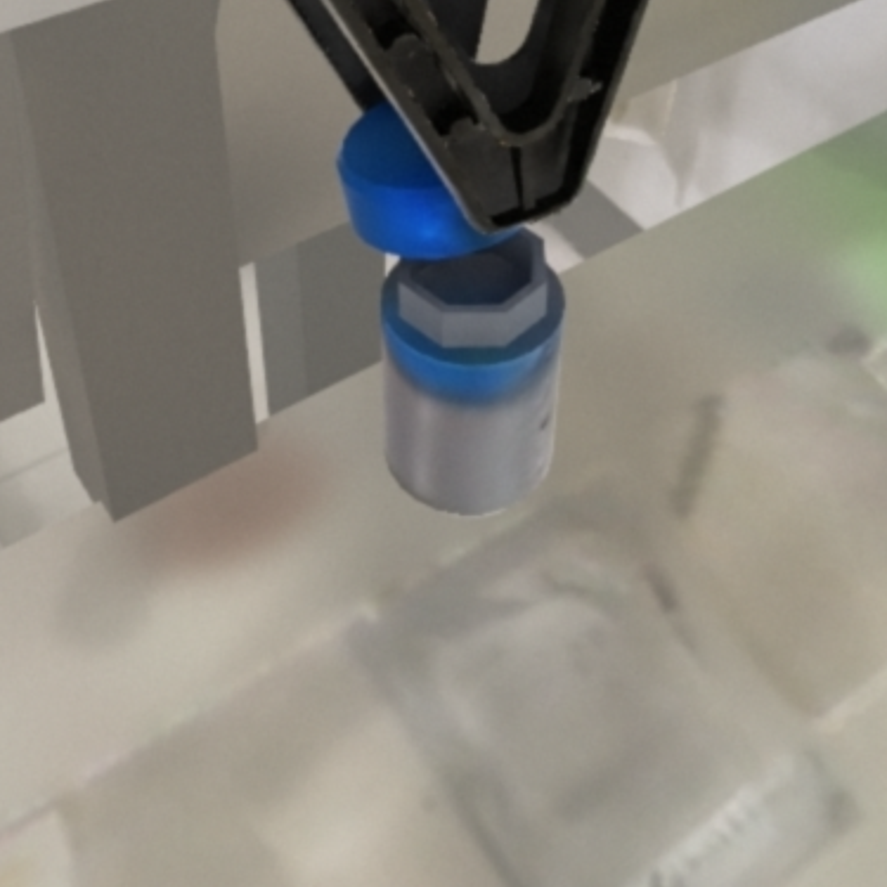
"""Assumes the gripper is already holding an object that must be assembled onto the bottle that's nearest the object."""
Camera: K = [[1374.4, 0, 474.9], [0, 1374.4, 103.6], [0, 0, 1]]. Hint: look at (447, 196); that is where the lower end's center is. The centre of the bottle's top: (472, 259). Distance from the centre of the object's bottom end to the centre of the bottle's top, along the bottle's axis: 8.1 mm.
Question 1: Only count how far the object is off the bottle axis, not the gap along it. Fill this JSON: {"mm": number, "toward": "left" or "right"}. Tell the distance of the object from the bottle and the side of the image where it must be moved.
{"mm": 3.5, "toward": "right"}
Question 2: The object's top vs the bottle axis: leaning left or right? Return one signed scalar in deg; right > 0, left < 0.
-10
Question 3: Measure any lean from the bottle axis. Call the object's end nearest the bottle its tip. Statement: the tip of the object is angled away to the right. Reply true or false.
true
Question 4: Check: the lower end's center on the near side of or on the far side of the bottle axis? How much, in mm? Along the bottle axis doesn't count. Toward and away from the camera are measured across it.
Far side, 3.2 mm
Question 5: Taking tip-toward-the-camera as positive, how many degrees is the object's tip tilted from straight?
5 degrees
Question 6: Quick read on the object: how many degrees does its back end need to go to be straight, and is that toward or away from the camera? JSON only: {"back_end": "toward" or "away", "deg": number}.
{"back_end": "toward", "deg": 5}
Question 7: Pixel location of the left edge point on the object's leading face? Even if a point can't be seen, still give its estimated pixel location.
(349, 208)
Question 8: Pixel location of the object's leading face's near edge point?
(443, 258)
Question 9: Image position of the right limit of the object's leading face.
(546, 183)
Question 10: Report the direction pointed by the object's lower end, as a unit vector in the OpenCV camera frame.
[0.16, 0.84, 0.51]
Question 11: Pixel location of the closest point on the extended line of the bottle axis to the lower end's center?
(474, 213)
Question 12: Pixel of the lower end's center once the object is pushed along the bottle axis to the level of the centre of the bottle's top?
(446, 242)
